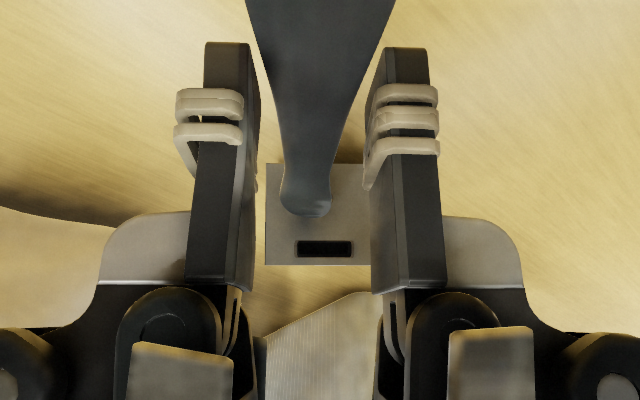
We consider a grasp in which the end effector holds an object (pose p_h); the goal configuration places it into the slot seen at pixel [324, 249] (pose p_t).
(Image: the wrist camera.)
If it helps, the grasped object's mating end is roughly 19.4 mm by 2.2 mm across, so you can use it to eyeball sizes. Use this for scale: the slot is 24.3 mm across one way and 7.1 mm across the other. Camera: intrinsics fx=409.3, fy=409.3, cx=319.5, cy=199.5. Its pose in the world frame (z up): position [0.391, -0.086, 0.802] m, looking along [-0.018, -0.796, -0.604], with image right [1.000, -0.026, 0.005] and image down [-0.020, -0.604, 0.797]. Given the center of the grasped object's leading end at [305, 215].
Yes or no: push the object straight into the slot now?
No. Tilt the object's rear end 11.0° toward the bottom of the picture, pivoting on its leading end. Roll it 9.2° counterclockwise, as seen from its rear end. Shift the object 8.4 mm right and 15.0 mm toward the bottom of the picture. Then slide it straight in.
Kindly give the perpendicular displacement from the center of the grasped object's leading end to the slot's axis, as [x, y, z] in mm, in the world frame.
[8.1, -8.7, 12.4]
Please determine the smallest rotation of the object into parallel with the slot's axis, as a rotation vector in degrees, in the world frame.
[11, -1, 1]
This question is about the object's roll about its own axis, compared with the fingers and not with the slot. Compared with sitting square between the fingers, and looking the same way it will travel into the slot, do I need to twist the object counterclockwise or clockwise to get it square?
counterclockwise
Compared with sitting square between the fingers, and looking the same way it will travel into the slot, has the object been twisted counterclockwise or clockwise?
clockwise
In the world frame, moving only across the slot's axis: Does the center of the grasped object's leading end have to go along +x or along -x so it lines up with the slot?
+x
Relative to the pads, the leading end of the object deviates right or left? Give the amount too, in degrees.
0.4° left
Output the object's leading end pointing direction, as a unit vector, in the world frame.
[-0.07, -0.92, -0.39]
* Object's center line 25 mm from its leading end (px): [306, 201]
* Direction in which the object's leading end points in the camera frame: [-0.05, 0.25, 0.97]
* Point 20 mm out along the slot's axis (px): [325, 252]
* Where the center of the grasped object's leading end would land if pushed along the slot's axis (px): [305, 215]
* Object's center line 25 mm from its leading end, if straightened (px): [304, 213]
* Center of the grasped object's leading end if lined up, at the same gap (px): [324, 249]
